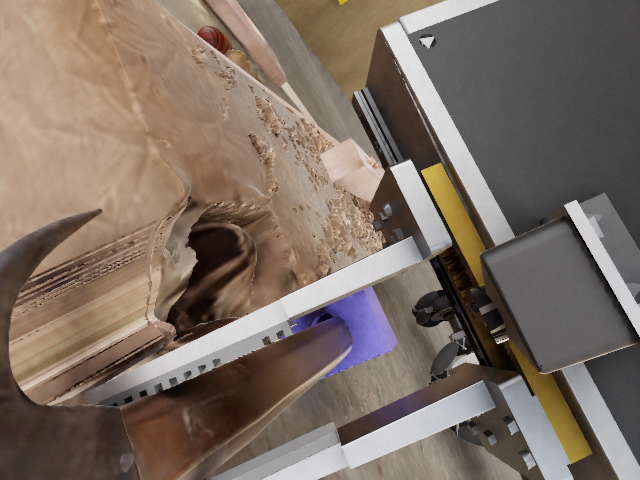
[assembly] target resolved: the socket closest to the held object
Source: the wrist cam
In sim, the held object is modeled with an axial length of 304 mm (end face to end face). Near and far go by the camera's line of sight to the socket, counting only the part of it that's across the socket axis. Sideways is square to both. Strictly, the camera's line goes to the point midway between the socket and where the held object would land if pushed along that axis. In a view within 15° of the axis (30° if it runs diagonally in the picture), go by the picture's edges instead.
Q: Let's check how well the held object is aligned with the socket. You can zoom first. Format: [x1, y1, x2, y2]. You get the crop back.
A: [260, 250, 400, 390]
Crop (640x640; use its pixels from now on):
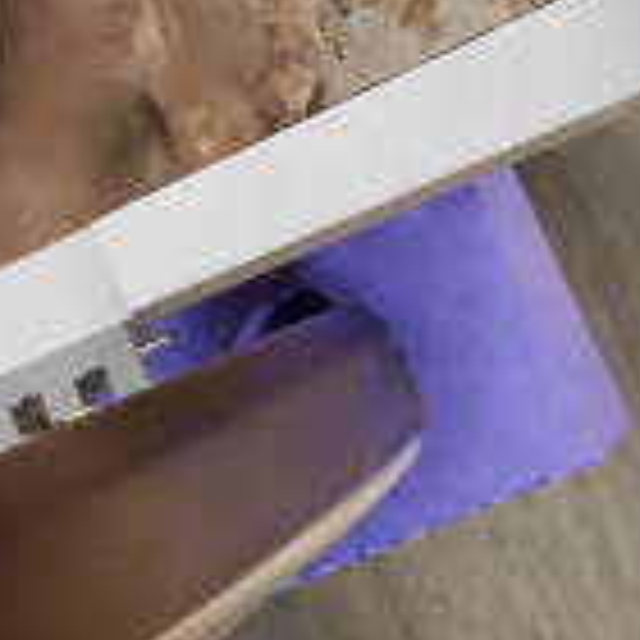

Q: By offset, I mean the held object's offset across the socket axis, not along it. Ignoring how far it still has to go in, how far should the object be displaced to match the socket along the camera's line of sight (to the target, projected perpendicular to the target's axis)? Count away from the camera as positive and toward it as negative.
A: +8.3 mm

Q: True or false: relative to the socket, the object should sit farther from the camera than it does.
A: True

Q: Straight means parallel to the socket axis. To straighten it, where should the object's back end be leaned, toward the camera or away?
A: It should be leaned away from the camera.

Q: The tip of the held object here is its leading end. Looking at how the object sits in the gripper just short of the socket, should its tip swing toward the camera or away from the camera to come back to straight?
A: Its tip should swing 5° toward the camera.
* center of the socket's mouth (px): [306, 380]
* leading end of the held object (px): [358, 390]
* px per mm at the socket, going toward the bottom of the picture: 5.7
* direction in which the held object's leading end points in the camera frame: [0.24, 0.10, 0.97]
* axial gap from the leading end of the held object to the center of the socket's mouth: 1.6 mm
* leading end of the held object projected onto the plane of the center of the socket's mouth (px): [361, 389]
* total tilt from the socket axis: 5°
